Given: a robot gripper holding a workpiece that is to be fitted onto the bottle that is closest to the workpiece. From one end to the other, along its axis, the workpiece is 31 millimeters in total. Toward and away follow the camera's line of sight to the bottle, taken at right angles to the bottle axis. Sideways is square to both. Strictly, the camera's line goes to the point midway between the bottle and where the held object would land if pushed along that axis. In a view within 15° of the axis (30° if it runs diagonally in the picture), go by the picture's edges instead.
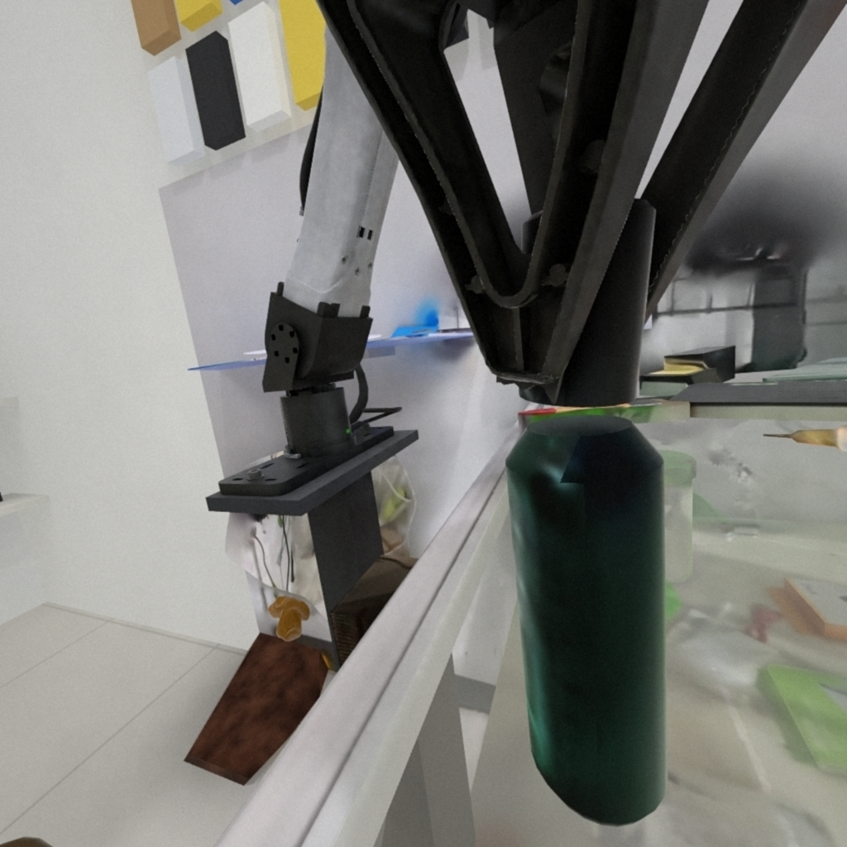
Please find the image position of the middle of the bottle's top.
[577, 424]
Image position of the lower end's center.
[574, 394]
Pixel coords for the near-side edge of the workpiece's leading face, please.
[574, 407]
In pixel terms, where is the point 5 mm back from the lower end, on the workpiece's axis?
[576, 368]
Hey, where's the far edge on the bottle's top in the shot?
[576, 414]
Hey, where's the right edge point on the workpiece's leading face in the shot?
[636, 395]
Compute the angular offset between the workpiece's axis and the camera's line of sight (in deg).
77.9
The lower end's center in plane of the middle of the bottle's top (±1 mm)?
No
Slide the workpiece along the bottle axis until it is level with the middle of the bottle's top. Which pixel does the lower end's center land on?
[576, 423]
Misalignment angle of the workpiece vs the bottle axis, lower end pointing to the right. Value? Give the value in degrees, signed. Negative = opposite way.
-5.8
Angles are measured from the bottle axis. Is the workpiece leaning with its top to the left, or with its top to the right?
Top to the right
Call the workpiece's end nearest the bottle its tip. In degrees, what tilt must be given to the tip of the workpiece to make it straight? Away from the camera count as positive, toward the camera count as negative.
-3.8°
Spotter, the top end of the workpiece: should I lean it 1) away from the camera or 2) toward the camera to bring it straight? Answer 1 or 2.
1
